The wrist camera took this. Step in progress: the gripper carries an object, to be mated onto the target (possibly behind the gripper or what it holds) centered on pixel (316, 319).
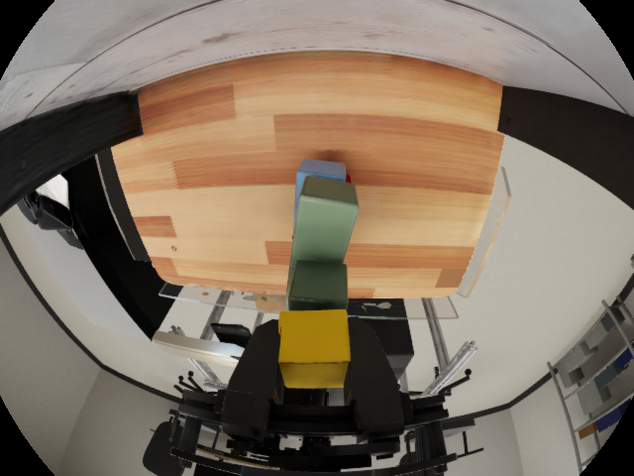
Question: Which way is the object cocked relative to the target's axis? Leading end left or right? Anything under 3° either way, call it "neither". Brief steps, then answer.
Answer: Leading end at (315,328)
20 mm back along its center line: (314,364)
If it were straight, that would be at (311,364)
The difference has a component of 3.2 px right
At about 2.32 px/mm, that's 3.2 / 2.32 = 1.4 mm
Its tail end leans asin(1.4 / 20) = 4° that way, so its leading end points left
=> left
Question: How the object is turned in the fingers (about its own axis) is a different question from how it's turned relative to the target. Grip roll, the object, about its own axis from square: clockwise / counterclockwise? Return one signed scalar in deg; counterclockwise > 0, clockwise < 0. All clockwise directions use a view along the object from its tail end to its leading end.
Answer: 4
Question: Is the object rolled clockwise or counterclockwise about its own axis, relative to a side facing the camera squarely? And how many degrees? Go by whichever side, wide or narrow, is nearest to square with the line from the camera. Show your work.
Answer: Across its leading end, its midline runs from (284,328) to (346,326)
Square to the camera, that would run from (284,326) to (346,328)
So it's rolled about 5° counterclockwise
=> 5° counterclockwise
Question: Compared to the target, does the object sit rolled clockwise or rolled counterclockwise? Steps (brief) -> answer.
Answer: Across its leading end, its midline runs from (284,328) to (346,326)
Matched to the target, that would run from (284,326) to (346,328)
So it's rolled about 6° counterclockwise
=> counterclockwise
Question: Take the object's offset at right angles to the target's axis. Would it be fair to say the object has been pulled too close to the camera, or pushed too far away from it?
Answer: pulled
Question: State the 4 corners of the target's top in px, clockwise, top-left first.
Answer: (287,297), (348,303), (341,337), (289,332)
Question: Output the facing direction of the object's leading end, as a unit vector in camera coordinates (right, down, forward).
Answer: [0.01, -0.57, 0.82]
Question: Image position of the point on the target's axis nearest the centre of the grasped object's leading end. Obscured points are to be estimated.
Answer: (315,330)
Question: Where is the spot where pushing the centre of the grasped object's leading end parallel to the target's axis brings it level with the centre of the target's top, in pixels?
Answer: (316,317)
